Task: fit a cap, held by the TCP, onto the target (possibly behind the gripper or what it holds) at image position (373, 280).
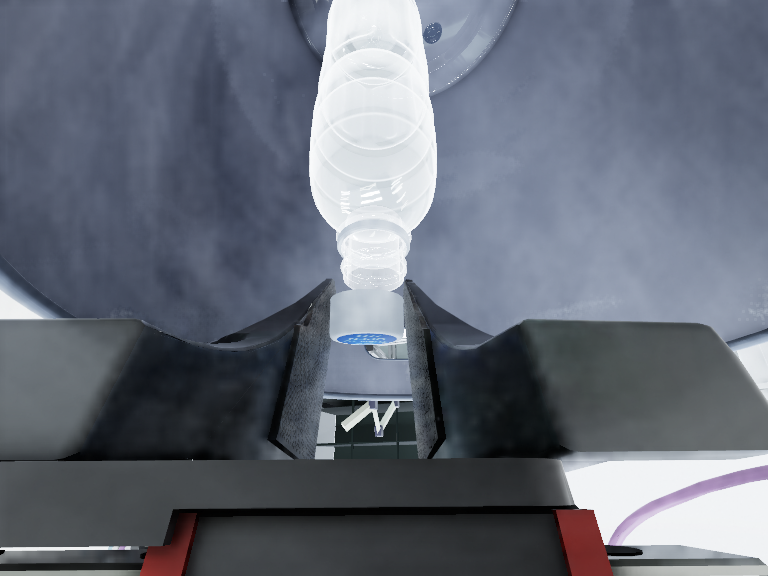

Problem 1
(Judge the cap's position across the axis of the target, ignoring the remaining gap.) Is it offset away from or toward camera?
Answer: Away
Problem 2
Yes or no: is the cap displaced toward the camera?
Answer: No
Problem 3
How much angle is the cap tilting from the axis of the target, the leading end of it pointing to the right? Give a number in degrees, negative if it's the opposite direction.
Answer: 0
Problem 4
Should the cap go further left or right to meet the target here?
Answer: right
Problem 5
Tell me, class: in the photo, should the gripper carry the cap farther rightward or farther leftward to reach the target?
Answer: It should carry it farther rightward.
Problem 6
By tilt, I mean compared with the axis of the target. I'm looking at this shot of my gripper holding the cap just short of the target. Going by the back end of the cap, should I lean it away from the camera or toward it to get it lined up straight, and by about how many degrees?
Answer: Toward the camera, 8°
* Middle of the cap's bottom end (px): (367,301)
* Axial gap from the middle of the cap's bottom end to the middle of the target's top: 4.9 mm
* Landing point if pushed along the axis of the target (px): (367,290)
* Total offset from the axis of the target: 9.6 mm
